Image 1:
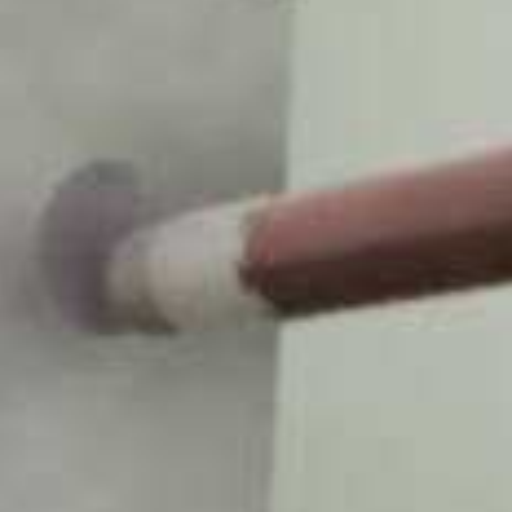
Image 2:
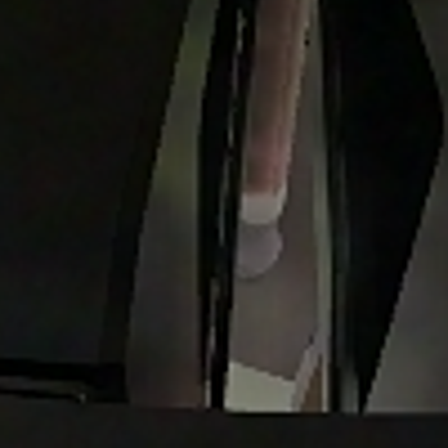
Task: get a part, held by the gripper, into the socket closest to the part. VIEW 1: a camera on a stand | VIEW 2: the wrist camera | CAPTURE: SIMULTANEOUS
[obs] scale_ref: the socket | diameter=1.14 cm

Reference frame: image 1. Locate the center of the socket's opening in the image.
(111, 248)
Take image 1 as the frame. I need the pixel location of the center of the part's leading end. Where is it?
(143, 284)
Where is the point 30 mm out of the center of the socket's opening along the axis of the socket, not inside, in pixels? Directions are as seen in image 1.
(408, 232)
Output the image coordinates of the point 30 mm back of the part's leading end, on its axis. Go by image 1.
(445, 227)
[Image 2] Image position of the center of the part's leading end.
(256, 216)
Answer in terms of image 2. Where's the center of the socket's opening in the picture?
(243, 243)
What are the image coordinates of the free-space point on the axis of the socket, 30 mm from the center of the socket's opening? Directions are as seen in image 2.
(251, 142)
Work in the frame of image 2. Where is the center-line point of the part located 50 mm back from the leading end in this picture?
(271, 45)
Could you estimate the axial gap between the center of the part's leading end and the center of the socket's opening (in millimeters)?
5 mm
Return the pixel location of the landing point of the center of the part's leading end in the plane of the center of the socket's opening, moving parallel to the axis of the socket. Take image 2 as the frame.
(254, 232)
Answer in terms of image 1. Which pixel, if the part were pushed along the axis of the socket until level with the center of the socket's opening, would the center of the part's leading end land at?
(97, 285)
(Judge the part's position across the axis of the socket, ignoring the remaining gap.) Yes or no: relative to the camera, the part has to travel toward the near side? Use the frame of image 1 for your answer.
No
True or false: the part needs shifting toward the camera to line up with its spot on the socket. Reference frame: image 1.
False
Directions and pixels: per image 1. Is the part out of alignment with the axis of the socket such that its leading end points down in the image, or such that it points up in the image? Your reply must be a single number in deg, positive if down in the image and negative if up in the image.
5
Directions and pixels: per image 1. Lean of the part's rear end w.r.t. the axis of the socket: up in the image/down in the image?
up
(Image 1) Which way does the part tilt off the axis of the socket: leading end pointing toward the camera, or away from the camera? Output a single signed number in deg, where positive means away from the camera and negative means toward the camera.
0
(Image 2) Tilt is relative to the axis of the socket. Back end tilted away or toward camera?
toward
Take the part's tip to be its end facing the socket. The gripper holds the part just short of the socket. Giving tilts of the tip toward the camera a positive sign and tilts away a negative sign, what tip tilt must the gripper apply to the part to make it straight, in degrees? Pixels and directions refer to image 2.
+5°
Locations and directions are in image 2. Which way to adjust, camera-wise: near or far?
Near.
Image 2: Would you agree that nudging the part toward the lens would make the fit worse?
No
